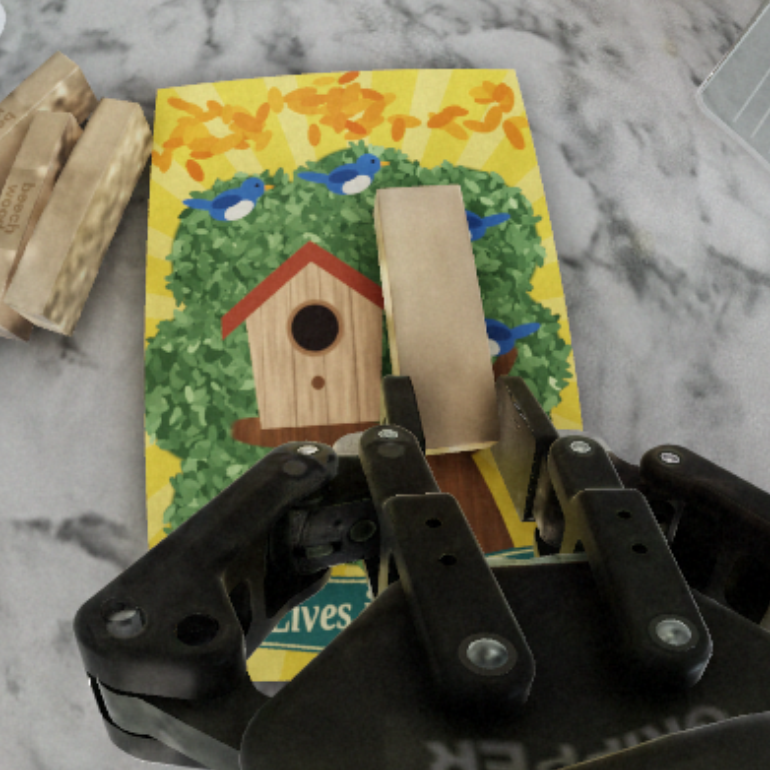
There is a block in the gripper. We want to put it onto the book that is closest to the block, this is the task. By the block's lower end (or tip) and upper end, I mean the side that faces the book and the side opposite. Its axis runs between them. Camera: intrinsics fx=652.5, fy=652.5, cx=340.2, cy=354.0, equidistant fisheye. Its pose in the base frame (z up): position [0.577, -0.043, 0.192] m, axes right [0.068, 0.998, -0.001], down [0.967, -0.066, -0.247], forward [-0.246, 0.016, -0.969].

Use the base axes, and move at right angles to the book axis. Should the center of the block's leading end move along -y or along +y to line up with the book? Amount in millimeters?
-y, 20.0 mm
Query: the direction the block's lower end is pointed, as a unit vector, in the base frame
[0.04, -0.03, -1.00]
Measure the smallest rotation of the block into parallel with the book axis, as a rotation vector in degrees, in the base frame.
[2, 2, 0]
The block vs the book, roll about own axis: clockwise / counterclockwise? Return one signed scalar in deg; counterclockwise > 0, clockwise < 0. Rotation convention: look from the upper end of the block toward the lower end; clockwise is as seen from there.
1.3
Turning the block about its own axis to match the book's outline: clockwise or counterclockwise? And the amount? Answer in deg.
Clockwise, 1.3°
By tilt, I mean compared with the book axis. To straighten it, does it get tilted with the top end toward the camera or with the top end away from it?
Top toward
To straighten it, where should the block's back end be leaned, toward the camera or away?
It should be leaned toward the camera.
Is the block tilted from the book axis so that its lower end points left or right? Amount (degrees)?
Left, 0.8°
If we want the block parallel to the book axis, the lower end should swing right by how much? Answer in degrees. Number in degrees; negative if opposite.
0.8
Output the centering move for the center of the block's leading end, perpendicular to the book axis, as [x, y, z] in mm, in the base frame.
[1.0, -20.0, 0.0]
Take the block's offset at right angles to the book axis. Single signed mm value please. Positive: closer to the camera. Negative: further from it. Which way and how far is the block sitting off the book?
-7.7
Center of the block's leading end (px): (429, 324)
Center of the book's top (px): (359, 337)
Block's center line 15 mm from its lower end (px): (437, 306)
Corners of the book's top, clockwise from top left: (156, 87), (516, 68), (603, 645), (156, 682)
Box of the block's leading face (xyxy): [372, 208, 488, 458]
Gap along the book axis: 5.2 mm
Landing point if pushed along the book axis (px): (426, 329)
